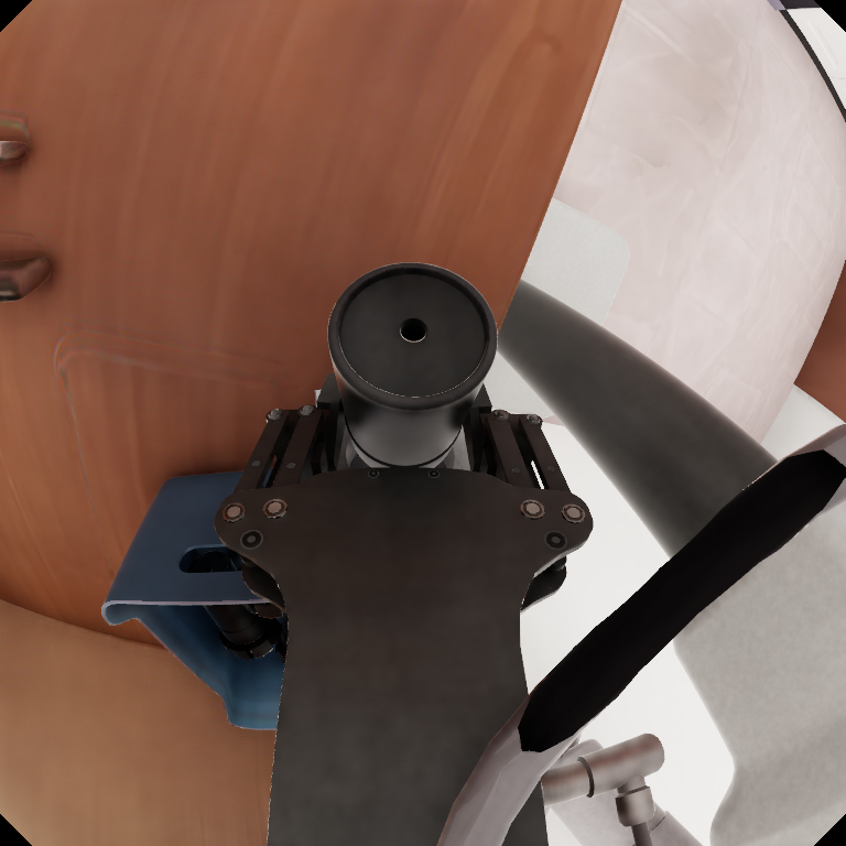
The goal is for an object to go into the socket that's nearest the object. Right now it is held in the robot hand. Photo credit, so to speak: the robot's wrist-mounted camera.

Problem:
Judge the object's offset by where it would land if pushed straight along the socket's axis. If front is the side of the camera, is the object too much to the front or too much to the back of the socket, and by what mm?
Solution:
Too much to the back, 6.7 mm.
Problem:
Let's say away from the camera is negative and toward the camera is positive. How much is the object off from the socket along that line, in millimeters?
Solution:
-6.7 mm
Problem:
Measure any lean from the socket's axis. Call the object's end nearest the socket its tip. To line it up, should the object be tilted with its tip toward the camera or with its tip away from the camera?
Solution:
Tilt it 26° with its tip toward the camera.
